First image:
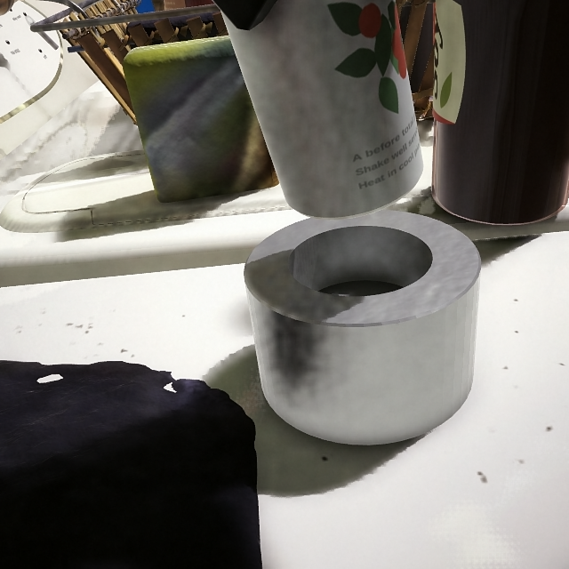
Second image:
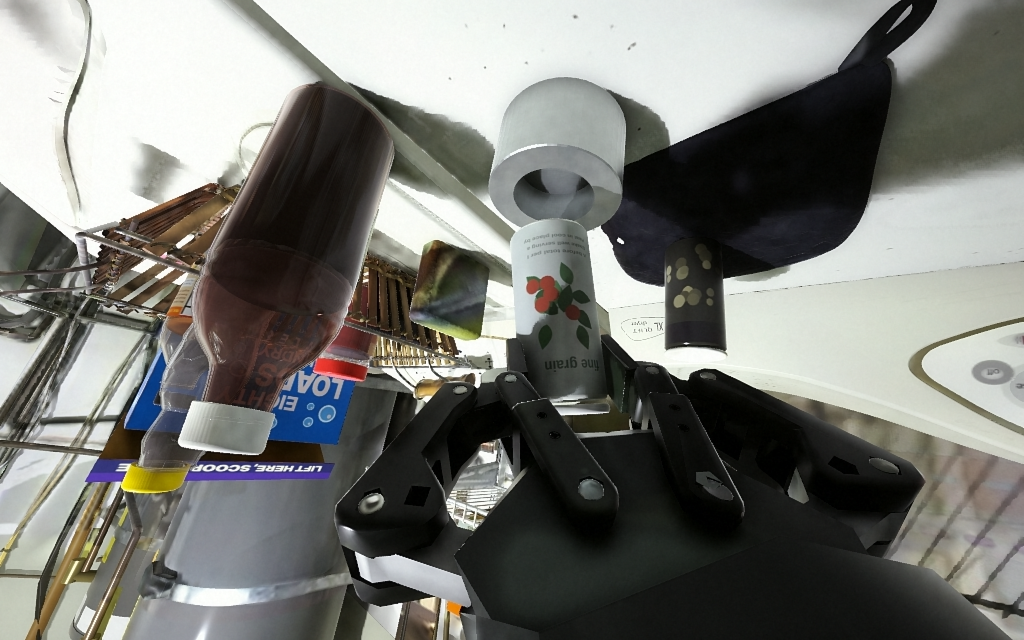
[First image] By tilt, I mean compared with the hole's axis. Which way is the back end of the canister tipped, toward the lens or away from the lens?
Toward the lens
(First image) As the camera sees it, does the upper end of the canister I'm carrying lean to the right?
No
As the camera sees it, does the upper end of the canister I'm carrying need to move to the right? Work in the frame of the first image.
Yes
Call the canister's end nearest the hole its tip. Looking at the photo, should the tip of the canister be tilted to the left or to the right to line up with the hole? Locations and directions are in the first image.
To the left.
